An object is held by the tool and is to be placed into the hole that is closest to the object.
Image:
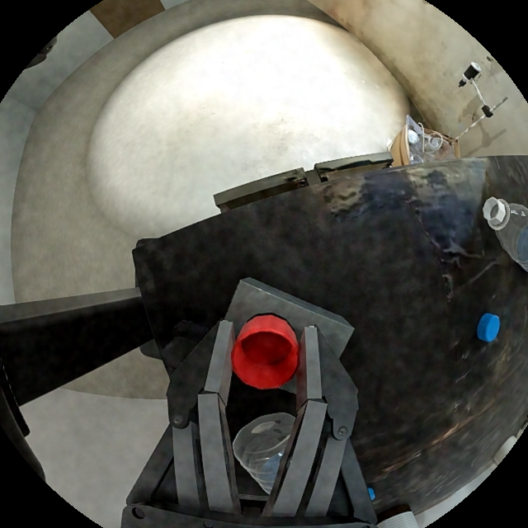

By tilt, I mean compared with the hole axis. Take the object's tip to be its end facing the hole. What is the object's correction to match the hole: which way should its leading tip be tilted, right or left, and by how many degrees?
Right, 4 degrees

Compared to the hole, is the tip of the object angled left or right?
Left.
